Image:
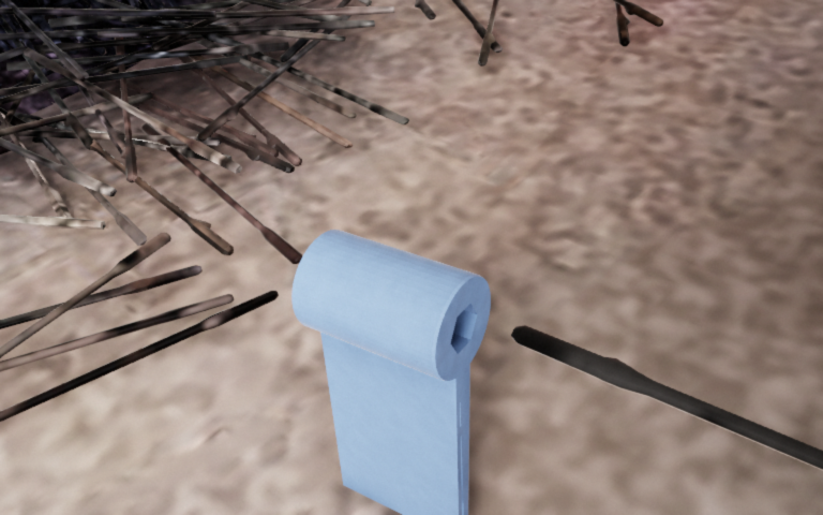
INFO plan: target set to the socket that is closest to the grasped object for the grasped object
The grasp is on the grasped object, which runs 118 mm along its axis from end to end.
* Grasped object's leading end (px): (514, 331)
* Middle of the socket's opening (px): (464, 328)
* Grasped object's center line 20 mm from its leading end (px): (621, 376)
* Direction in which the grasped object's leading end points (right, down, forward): [-0.84, -0.34, 0.42]
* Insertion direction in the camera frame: [-0.84, -0.27, 0.48]
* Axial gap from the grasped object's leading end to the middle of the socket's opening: 10.3 mm
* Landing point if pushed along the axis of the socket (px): (463, 313)

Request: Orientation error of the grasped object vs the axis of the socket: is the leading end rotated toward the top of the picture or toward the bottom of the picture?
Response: Up

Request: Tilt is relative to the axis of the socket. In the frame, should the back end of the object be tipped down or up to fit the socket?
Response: up

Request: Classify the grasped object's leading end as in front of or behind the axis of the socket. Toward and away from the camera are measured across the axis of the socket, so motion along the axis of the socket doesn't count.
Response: In front

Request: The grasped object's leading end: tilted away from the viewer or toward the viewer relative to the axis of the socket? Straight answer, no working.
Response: Toward

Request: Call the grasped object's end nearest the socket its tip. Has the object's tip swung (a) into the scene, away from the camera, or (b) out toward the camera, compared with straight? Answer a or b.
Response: b
